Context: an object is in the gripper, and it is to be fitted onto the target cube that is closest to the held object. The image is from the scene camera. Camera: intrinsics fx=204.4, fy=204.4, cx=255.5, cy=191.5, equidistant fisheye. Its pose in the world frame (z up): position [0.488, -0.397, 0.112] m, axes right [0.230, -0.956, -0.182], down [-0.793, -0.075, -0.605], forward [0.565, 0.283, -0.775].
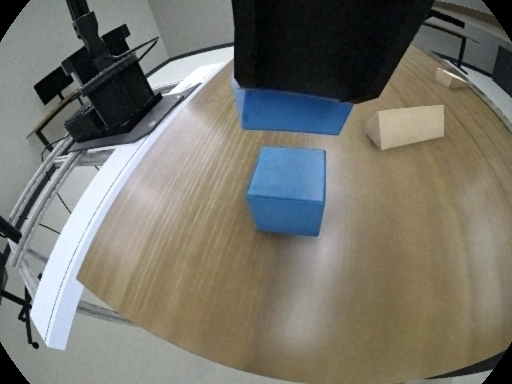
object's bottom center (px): [280, 104]
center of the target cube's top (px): [288, 169]
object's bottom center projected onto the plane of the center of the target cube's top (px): [288, 172]
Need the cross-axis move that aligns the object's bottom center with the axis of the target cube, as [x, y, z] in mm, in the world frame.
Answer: [1.6, 0.0, 0.0]
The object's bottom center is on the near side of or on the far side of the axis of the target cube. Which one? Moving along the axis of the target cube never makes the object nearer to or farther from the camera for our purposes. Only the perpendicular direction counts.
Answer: near side
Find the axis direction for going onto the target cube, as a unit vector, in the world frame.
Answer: [0.00, 0.00, -1.00]
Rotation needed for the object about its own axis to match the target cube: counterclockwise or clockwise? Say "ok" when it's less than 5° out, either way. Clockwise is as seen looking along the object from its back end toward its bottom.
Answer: clockwise
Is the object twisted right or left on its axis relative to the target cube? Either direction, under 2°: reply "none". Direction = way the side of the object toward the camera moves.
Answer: right
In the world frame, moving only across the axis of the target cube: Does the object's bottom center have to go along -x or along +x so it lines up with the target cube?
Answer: +x
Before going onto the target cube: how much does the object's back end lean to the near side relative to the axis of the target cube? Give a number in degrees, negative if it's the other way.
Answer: 1
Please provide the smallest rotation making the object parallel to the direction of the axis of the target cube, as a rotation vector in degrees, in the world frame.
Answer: [-19, -3, 0]
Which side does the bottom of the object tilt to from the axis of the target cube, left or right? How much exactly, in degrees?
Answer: 19° left
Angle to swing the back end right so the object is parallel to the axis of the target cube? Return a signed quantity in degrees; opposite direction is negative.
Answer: -19
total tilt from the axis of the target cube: 19°
